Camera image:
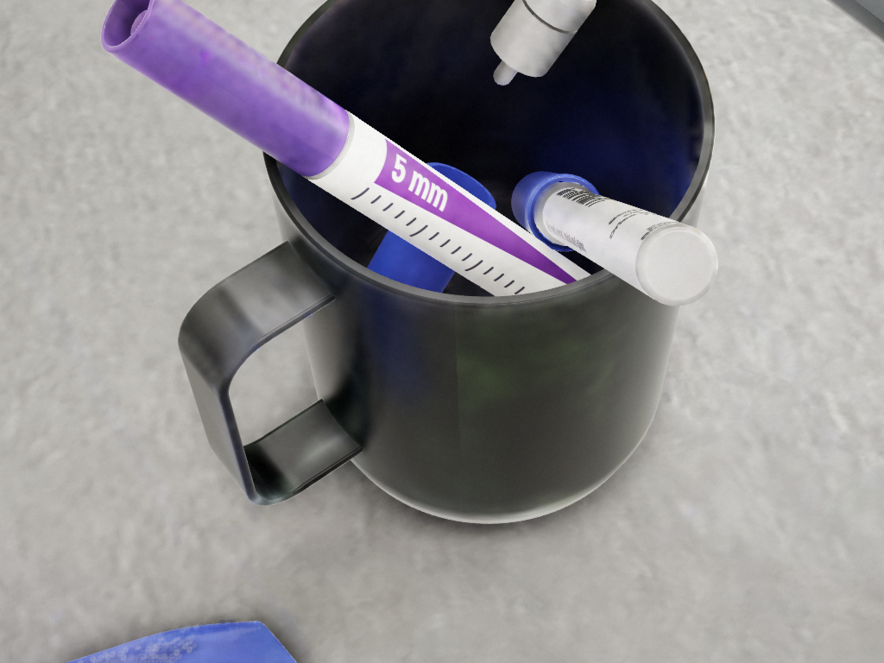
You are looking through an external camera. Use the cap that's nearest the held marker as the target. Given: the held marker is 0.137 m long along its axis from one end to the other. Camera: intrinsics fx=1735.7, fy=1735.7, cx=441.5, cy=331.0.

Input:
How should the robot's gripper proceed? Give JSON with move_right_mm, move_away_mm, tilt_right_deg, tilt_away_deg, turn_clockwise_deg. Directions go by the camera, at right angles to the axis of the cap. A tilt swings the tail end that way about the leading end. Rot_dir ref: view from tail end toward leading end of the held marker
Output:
{"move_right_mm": 4.0, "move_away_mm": 2.1, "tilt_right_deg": -5, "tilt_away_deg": 12, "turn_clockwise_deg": 0}
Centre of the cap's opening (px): (460, 186)
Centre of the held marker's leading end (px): (497, 82)
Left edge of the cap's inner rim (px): (429, 168)
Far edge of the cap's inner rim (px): (466, 175)
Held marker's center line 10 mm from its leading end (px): (524, 44)
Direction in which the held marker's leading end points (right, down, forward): [-0.50, 0.63, 0.60]
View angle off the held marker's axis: 61 degrees
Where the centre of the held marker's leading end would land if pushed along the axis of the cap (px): (441, 179)
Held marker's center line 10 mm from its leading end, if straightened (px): (523, 39)
